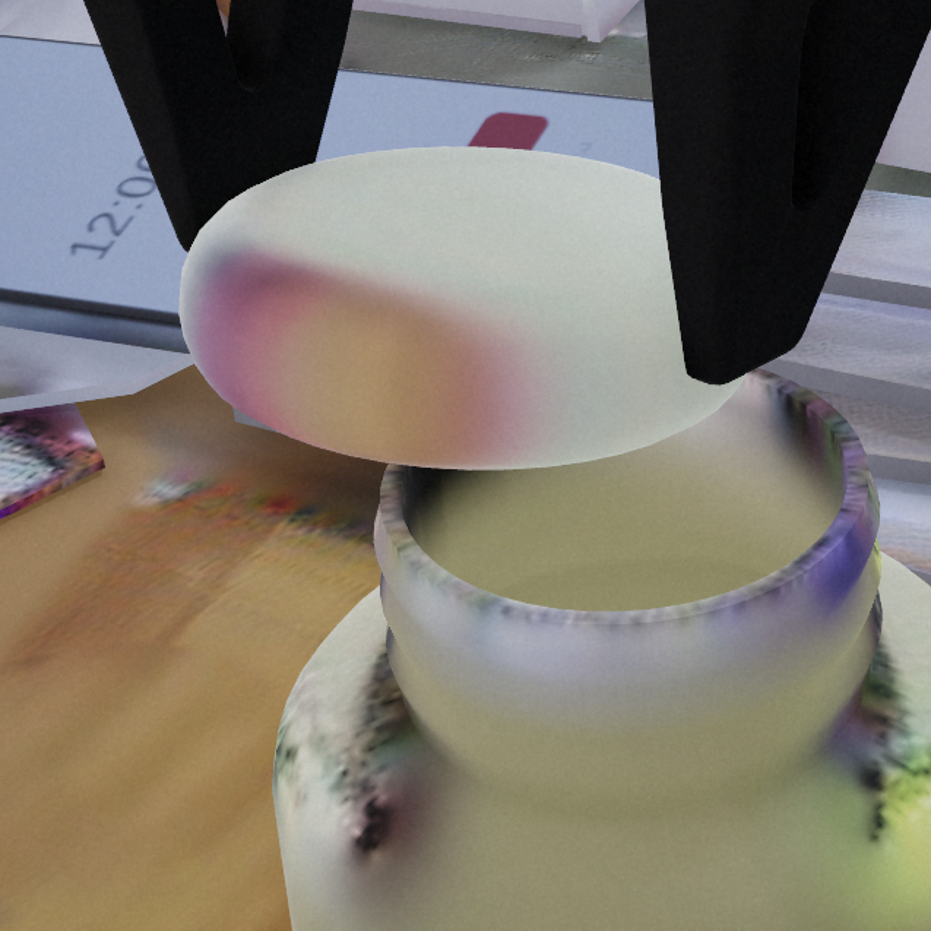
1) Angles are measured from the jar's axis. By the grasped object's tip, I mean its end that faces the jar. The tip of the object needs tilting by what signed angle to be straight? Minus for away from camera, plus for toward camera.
-10°

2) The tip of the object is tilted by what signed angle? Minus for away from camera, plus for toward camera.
+10°

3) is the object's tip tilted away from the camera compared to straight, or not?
no

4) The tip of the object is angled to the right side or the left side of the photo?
It is angled to the left side.

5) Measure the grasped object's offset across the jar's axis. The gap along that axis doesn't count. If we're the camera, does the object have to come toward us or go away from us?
away from us

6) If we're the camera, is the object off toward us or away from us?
toward us

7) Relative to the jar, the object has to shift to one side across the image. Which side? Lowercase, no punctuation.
right

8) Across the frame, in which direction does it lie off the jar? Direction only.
left

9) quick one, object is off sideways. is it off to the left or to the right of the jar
to the left
